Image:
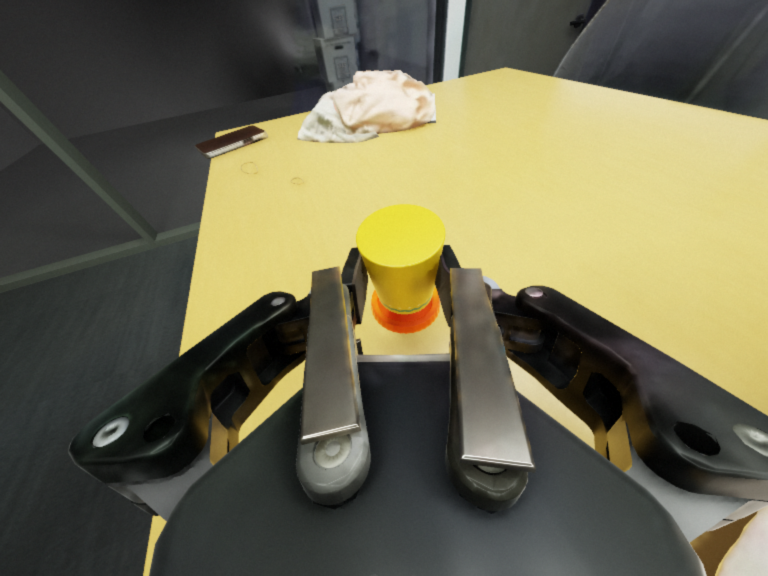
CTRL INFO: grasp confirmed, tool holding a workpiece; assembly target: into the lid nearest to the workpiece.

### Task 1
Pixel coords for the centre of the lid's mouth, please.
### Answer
(404, 297)
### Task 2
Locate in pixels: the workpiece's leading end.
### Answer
(405, 290)
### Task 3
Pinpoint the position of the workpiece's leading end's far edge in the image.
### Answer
(404, 268)
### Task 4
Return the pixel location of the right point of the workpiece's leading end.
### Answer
(433, 288)
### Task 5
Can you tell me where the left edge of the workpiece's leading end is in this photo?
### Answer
(377, 292)
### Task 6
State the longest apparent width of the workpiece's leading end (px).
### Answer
55 px
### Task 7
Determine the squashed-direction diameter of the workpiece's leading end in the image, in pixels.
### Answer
46 px
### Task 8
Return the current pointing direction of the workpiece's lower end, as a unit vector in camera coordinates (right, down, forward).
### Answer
[0.12, 0.56, 0.82]
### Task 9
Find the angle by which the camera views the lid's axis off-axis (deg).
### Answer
38 degrees
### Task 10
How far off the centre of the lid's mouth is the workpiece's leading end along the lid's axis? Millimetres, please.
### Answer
18.9 mm
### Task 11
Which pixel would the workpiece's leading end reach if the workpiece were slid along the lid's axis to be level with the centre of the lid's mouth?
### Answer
(405, 307)
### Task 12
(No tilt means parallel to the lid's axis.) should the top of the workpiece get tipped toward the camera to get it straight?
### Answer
no
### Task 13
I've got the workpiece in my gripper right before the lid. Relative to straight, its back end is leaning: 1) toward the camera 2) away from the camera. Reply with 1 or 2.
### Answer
1
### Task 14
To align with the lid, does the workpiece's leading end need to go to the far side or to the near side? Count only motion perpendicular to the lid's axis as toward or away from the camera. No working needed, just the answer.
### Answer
Far side
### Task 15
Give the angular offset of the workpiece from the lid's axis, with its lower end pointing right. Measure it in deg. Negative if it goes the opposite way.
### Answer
2
